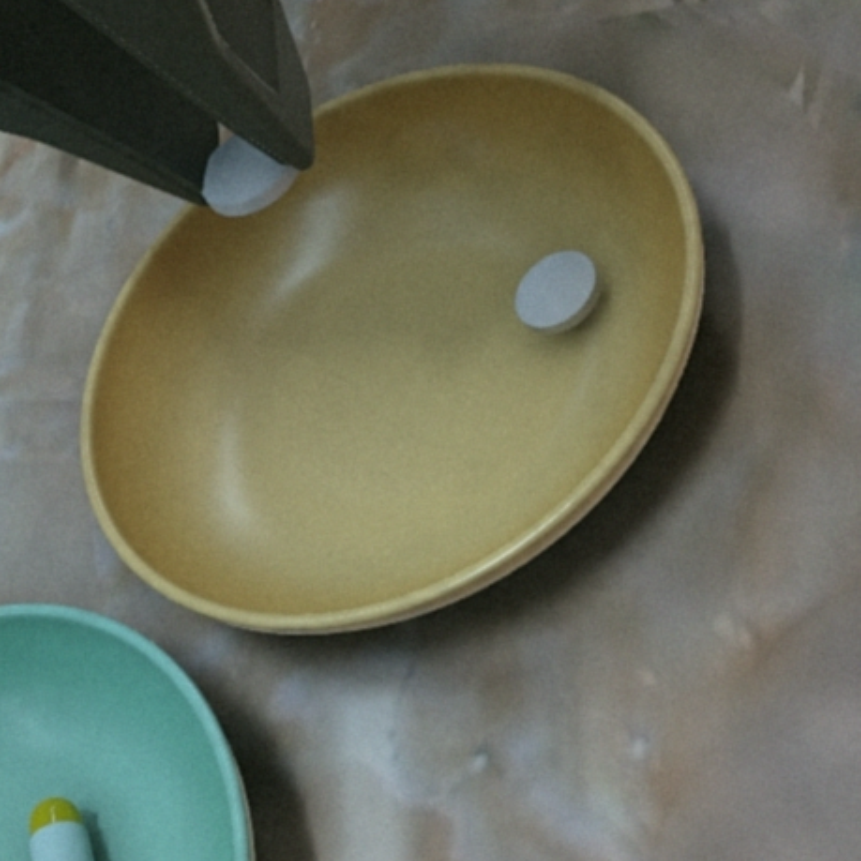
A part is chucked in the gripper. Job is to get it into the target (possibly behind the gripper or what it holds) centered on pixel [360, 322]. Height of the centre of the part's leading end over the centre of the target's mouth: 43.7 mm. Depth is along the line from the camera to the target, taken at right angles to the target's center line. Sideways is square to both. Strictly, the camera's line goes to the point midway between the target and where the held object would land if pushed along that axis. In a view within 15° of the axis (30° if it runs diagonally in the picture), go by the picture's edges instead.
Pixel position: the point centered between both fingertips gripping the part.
x=252, y=146

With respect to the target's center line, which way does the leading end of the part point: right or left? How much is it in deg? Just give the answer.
Left, 2 deg

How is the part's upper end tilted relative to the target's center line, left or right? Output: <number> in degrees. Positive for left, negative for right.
-2

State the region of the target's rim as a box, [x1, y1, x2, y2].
[91, 72, 684, 612]

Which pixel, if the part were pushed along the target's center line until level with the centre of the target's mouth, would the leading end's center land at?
x=406, y=375

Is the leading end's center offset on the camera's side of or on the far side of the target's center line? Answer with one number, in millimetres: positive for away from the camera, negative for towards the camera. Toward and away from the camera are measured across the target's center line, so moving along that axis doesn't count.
-14.0

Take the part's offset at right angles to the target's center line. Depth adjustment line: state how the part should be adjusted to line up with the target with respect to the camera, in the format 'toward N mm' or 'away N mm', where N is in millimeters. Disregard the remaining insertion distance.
away 14.0 mm

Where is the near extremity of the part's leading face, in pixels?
x=279, y=208

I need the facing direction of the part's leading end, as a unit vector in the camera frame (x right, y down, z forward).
[0.50, 0.55, 0.67]

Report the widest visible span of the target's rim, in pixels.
657 px

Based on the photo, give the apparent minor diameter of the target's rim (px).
463 px
